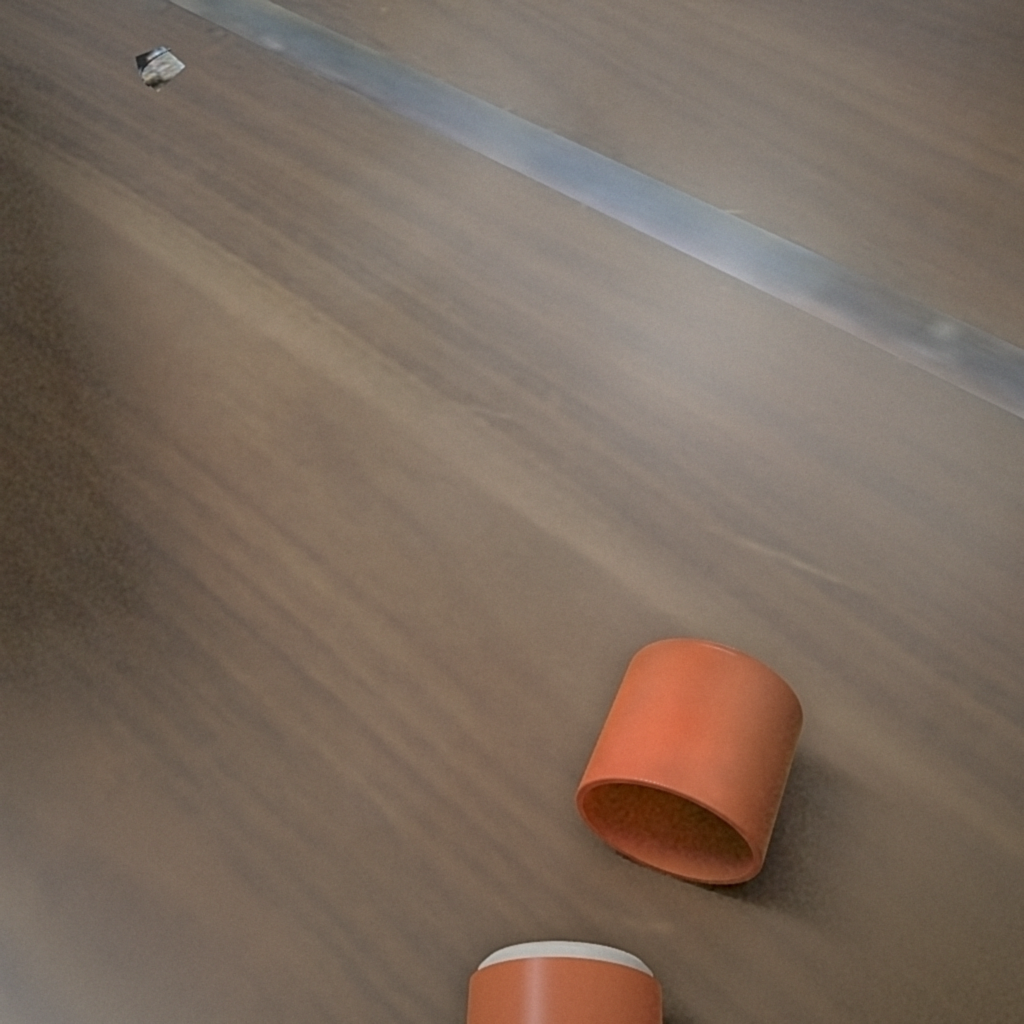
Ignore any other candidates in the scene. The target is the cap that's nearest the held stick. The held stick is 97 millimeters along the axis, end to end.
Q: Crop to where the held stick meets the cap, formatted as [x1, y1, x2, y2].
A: [410, 544, 890, 1024]
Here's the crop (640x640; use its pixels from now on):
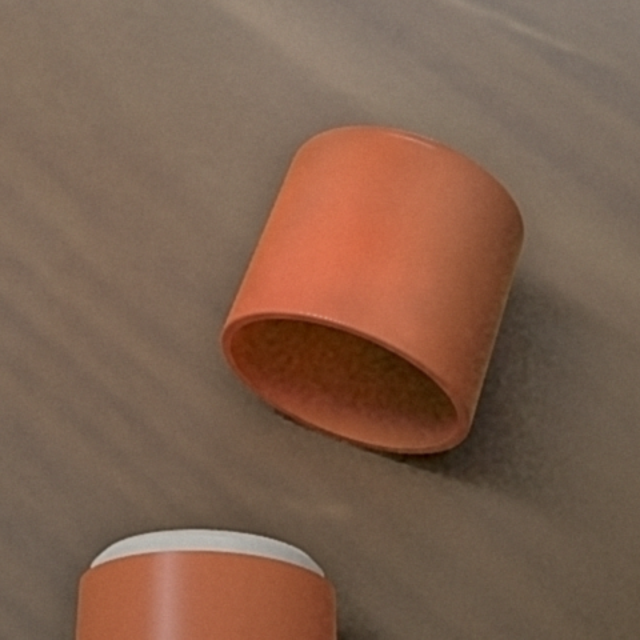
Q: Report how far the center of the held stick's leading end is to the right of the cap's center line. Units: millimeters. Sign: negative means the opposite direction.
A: -6.5
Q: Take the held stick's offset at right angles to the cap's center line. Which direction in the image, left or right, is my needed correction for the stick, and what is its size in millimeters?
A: Right, 6.5 mm
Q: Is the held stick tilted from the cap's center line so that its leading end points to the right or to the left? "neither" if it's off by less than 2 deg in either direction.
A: left
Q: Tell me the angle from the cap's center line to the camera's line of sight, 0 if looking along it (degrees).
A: 66 deg
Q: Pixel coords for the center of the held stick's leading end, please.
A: x=207, y=564
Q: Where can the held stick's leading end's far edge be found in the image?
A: x=197, y=597
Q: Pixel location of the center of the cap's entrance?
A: x=341, y=385
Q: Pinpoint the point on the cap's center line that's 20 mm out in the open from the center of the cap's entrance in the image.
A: x=278, y=565
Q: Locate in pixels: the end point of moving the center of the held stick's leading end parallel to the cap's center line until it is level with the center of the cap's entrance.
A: x=283, y=363
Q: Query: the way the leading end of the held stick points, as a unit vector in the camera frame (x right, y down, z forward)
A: [0.05, -0.79, 0.61]
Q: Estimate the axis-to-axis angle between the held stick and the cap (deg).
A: 20 deg
